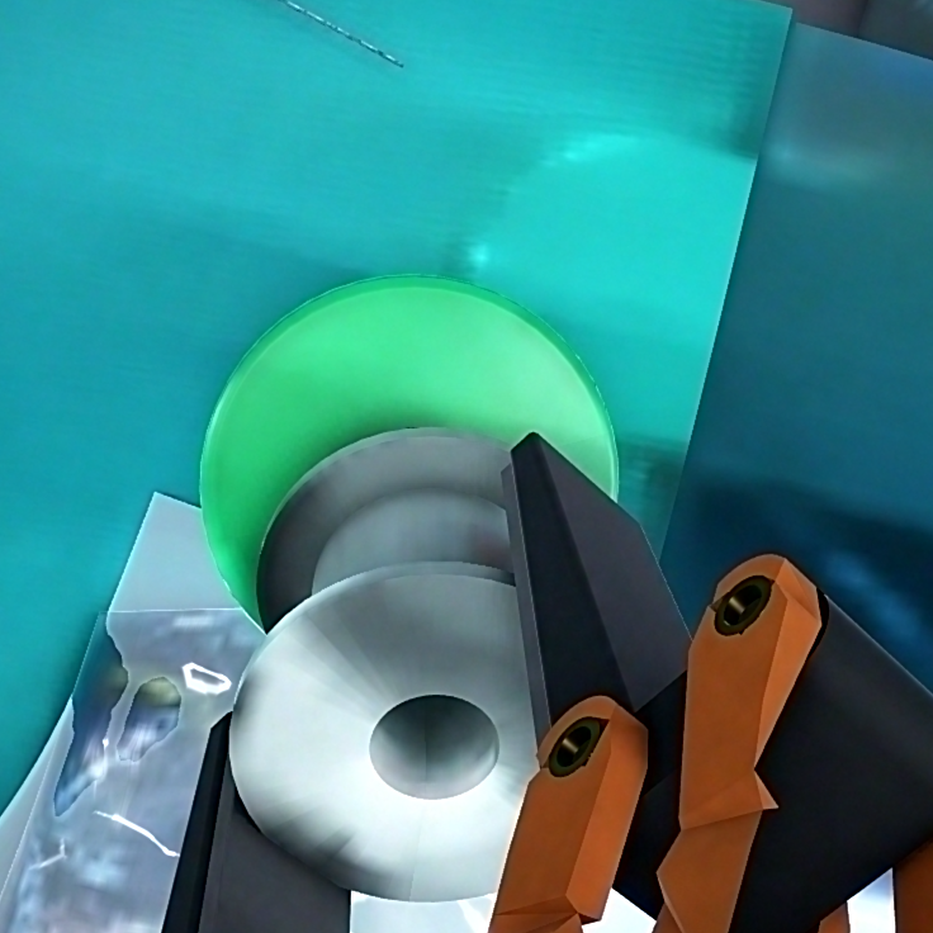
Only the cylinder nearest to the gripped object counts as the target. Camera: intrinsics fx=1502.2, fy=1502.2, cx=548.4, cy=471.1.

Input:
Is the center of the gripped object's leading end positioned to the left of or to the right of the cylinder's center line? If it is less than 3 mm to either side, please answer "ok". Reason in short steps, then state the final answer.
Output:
Leading end at (430, 580), cylinder at (414, 487)
Gap along the axis ≈ 15.3 mm
Pushed straight on, it lands at (419, 559)
Its miss has a component of 4.1 px to the right
Scale that way ≈ 6.43 px/mm
Offset = 4.1 / 6.43 = 0.6 mm
Final answer: ok

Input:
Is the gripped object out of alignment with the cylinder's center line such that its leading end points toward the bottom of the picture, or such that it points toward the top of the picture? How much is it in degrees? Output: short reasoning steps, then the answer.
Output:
Leading end at (430, 580)
30 mm back along its center line: (433, 701)
If it were straight, that would be at (456, 632)
The difference has a component of 71.9 px toward the bottom of the picture
At about 7.59 px/mm, that's 71.9 / 7.59 = 9.5 mm
Its rear end leans asin(9.5 / 30) = 18° that way, so its leading end points toward the top of the picture
Final answer: 18° up

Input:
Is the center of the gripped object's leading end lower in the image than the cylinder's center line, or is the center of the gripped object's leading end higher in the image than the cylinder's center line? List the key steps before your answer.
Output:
Leading end at (430, 580), cylinder at (414, 487)
Gap along the axis ≈ 15.3 mm
Pushed straight on, it lands at (419, 559)
Its miss has a component of 72.6 px toward the bottom of the picture
Scale that way ≈ 6.33 px/mm
Offset = 72.6 / 6.33 = 11.5 mm
Final answer: Lower

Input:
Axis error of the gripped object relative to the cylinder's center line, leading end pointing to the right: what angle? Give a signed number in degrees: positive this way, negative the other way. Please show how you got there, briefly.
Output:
Leading end at (430, 580)
30 mm back along its center line: (433, 701)
If it were straight, that would be at (456, 632)
The difference has a component of 22.1 px to the left
At about 7.81 px/mm, that's 22.1 / 7.81 = 2.8 mm
Its rear end leans asin(2.8 / 30) = 5° that way, so its leading end points to the right
Final answer: 5

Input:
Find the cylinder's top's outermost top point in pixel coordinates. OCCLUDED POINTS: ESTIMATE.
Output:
(412, 273)
